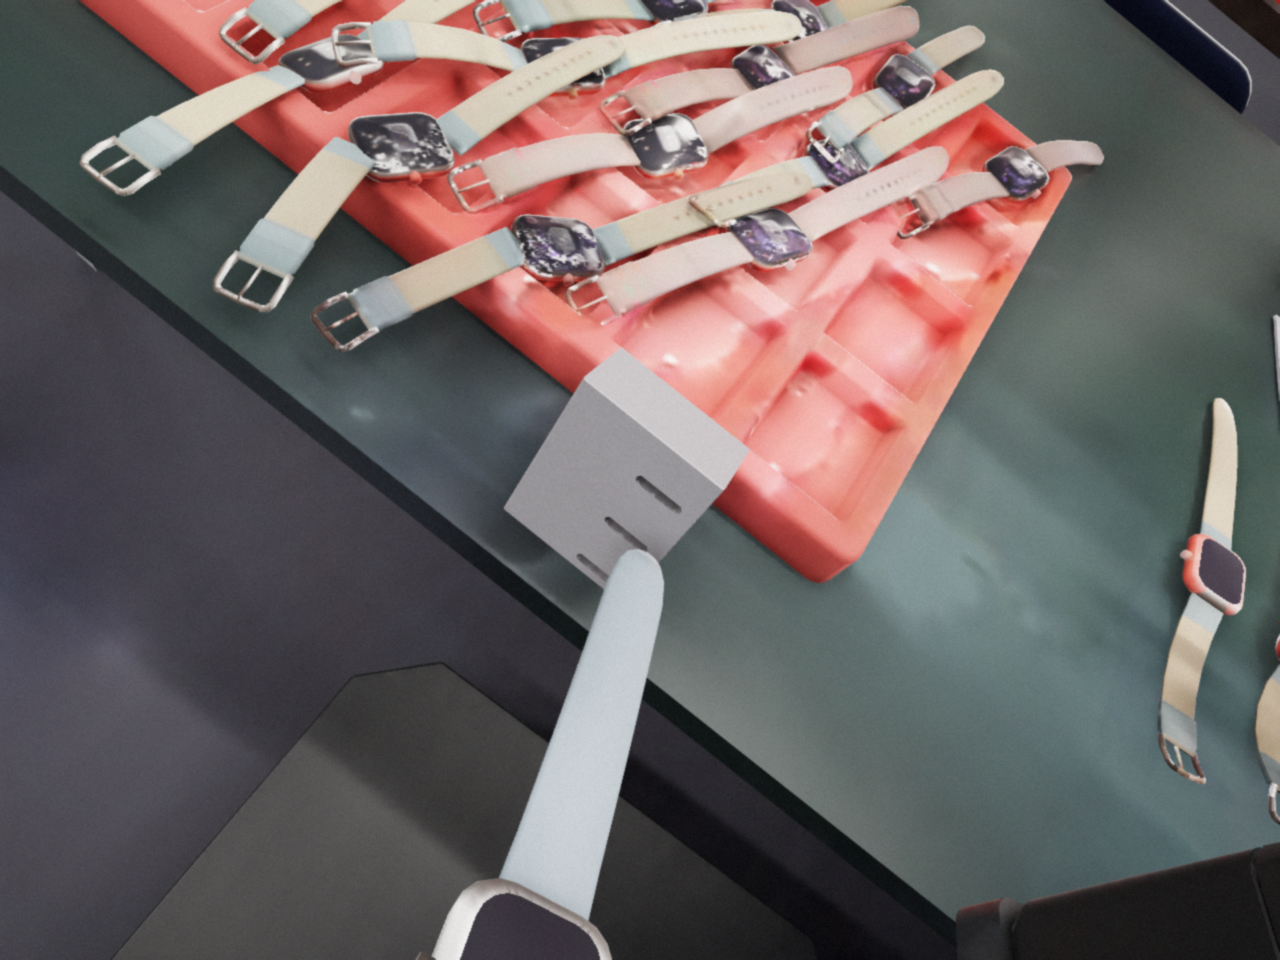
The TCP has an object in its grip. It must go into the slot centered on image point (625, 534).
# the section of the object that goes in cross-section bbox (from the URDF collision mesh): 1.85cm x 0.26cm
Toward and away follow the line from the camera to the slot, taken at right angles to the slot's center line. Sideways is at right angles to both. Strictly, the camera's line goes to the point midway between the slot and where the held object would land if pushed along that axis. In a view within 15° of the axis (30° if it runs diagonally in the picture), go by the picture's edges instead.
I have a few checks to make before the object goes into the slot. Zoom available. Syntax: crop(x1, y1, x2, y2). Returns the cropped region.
crop(500, 450, 750, 700)
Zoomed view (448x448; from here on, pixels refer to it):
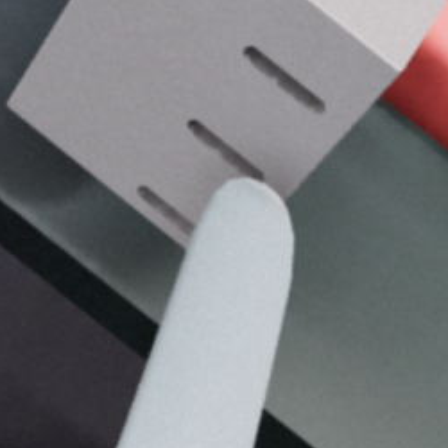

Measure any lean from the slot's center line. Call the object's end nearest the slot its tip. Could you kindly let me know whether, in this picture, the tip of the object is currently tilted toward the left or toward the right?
The tip is tilted toward the left.

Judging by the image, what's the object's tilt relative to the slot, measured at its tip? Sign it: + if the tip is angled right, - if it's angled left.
-11°

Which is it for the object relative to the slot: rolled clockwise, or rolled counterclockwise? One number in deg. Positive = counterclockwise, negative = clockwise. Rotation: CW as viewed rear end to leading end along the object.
+2

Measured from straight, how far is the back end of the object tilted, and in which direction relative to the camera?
10°, toward the camera

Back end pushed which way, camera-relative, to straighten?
Away from the camera.

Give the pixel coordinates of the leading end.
(261, 187)

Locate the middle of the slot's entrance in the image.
(225, 152)

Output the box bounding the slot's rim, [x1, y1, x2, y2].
[187, 120, 264, 183]

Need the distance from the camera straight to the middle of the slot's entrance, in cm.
27.4 cm

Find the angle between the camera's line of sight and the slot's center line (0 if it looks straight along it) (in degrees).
42

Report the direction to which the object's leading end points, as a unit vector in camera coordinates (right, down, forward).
[0.16, -0.46, 0.88]

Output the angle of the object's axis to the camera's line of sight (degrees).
34

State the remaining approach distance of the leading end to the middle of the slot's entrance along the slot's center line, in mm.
5 mm

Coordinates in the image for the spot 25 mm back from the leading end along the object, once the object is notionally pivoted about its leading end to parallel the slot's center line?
(208, 261)

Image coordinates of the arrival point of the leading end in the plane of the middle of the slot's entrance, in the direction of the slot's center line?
(271, 172)
